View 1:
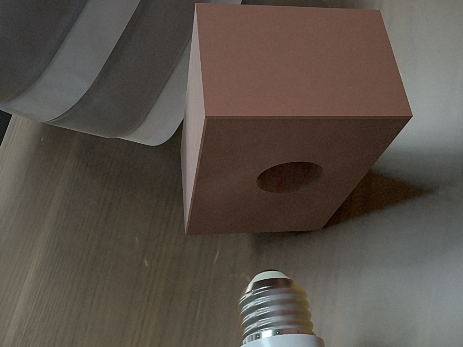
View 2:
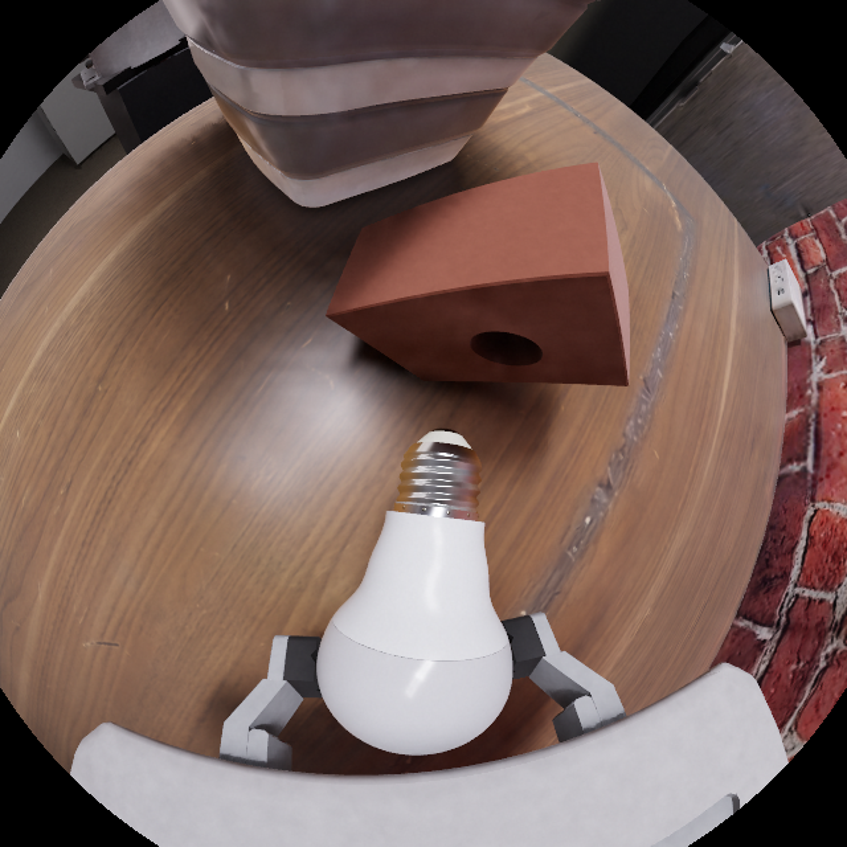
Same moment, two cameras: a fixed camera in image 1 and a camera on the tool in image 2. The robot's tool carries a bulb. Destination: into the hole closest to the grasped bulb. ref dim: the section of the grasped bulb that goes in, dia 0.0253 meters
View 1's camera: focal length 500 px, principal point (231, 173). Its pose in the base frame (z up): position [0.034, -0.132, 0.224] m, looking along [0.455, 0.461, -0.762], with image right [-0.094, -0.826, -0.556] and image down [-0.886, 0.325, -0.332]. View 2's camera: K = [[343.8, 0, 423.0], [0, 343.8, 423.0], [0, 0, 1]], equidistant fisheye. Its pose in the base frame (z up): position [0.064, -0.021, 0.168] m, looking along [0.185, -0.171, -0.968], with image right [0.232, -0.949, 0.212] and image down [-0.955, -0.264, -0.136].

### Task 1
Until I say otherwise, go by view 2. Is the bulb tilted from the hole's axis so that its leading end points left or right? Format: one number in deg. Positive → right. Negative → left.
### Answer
-6.5

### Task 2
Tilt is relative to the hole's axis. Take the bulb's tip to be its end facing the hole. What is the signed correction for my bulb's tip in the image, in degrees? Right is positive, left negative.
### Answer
6.5°

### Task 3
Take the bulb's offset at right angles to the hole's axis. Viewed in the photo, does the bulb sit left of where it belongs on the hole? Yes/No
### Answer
Yes

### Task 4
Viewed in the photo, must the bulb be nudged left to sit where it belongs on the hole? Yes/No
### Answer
No

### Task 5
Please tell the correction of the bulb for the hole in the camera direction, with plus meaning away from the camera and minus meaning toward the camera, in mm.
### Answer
+4 mm

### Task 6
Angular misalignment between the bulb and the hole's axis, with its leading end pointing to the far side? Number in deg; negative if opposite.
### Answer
+5.0

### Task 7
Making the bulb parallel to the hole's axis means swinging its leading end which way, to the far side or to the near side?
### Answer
Near side

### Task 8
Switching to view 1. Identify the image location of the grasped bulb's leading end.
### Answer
(268, 272)

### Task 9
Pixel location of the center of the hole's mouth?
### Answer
(290, 178)

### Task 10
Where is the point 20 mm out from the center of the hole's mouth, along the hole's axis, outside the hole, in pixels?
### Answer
(298, 226)

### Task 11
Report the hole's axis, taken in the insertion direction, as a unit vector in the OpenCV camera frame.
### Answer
[-0.09, -0.89, 0.45]

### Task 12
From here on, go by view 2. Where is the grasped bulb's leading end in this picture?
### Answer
(446, 430)

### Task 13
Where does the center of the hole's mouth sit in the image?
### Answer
(506, 350)

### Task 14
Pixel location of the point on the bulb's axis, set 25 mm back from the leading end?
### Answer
(436, 508)

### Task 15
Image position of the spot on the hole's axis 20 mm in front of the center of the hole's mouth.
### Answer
(496, 402)

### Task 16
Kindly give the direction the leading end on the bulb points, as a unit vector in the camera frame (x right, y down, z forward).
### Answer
[0.13, -0.95, 0.28]

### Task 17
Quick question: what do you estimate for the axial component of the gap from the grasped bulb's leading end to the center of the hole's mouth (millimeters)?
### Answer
34 mm

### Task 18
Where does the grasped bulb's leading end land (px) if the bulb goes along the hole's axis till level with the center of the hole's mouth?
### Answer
(466, 336)

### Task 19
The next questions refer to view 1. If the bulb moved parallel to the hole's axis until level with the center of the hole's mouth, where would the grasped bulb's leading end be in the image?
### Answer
(257, 190)

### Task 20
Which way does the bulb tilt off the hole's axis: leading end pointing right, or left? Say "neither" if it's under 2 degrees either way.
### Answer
neither
